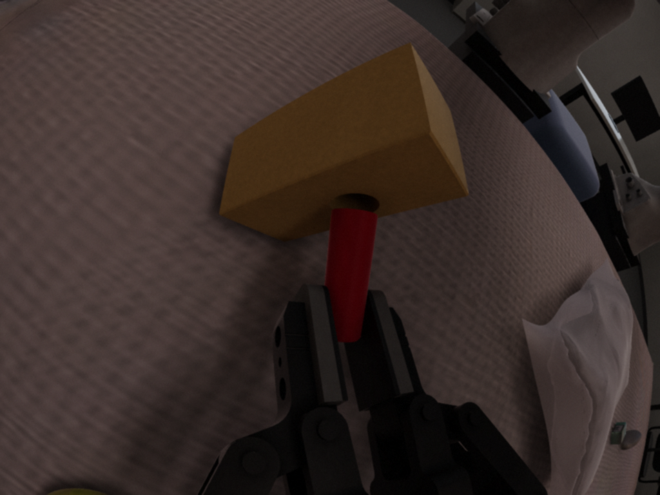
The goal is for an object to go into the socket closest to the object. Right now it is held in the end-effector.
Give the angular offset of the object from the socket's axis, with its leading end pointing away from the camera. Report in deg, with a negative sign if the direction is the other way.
-15

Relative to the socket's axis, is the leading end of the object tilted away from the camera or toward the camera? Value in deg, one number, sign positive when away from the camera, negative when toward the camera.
-15

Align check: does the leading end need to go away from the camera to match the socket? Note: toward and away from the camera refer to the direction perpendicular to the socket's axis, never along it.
Yes

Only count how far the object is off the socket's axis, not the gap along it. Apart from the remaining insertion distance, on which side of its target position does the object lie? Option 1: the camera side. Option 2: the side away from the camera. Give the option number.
1

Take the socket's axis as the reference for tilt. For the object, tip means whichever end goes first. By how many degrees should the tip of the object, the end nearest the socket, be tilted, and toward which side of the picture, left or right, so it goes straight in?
6° to the left

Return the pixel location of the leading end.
[354, 213]

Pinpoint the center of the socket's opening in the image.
[354, 205]

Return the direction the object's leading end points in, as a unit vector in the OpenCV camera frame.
[0.12, -0.99, 0.05]

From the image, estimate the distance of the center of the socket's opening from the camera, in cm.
10.4 cm

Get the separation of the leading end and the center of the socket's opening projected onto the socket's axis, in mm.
4.0

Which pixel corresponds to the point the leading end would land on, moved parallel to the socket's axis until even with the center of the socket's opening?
[354, 202]
